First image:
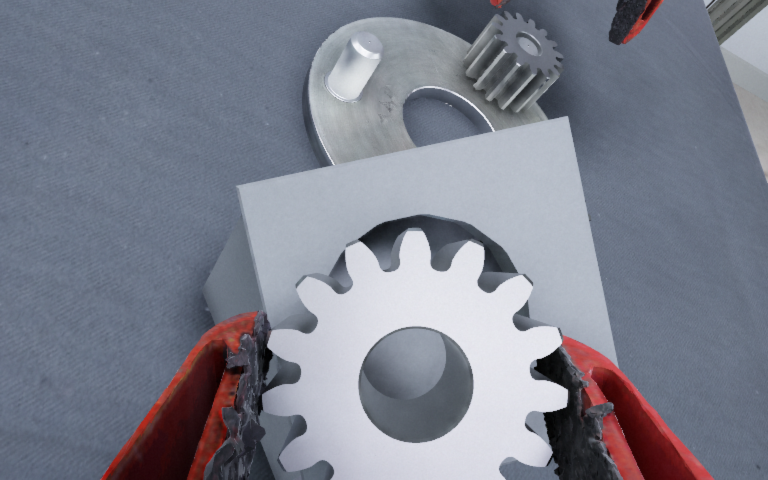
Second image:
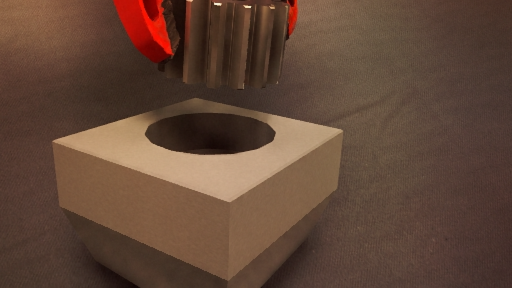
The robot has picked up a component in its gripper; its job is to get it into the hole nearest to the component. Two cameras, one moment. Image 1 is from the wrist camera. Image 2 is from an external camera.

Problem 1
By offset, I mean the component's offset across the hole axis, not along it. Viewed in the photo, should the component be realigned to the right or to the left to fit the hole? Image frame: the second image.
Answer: Left
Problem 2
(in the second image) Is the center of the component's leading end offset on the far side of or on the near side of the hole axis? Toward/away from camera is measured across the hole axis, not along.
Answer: Far side
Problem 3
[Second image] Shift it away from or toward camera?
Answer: Toward
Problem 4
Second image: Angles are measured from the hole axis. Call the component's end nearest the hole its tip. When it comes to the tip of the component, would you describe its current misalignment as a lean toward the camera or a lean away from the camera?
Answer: Away
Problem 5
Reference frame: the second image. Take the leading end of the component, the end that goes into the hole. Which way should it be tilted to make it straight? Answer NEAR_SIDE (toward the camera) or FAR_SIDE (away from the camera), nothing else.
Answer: NEAR_SIDE
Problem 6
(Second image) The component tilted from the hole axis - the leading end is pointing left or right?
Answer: Left
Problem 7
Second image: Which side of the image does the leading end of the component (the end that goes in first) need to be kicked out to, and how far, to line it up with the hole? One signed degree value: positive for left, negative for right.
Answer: -3.5°
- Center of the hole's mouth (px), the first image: (424, 322)
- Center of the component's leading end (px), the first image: (403, 356)
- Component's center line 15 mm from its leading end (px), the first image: (410, 371)
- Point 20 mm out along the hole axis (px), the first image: (438, 340)
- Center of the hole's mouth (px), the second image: (211, 131)
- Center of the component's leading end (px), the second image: (220, 72)
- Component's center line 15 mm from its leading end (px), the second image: (223, 28)
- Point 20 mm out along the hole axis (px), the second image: (211, 74)
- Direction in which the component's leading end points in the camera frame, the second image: [-0.10, 0.92, 0.37]
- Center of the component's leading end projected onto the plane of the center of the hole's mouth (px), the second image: (219, 125)
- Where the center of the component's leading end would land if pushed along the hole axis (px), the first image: (395, 335)
